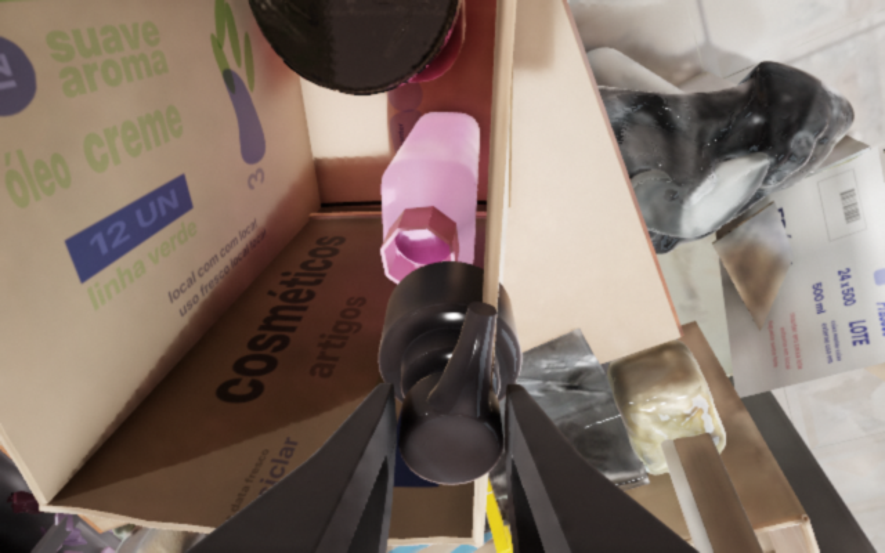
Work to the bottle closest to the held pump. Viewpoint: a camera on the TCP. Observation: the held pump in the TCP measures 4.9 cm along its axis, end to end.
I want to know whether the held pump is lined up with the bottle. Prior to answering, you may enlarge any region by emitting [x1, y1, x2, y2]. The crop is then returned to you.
[240, 93, 700, 553]
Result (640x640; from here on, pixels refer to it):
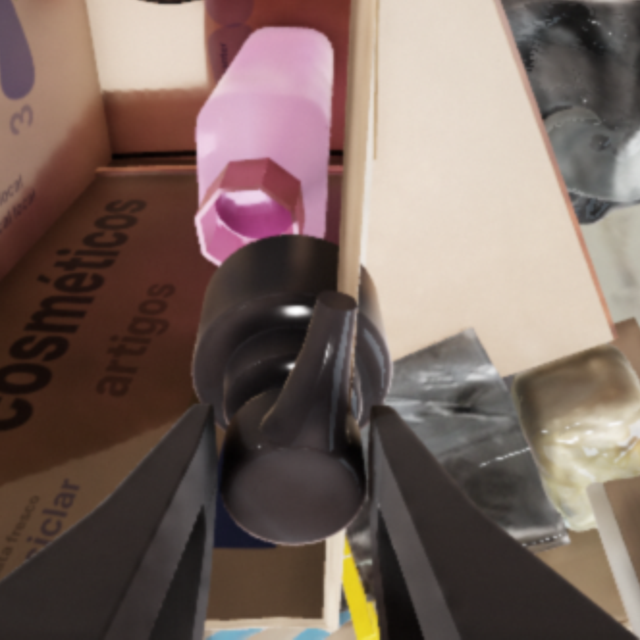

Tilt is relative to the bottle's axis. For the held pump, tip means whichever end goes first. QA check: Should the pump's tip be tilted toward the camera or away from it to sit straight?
The tip should be tilted 2° toward the camera.

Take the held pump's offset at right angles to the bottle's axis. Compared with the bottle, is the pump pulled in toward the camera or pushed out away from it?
Pulled in

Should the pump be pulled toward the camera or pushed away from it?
pushed

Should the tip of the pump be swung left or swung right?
It should be swung right.
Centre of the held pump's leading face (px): (291, 312)
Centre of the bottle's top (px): (247, 233)
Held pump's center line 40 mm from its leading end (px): (293, 452)
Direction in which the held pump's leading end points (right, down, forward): [0.00, -0.47, 0.88]
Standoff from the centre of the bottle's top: 54.1 mm
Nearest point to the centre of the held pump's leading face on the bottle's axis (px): (214, 352)
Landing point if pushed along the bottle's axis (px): (306, 198)
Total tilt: 5 degrees
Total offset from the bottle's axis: 19.3 mm
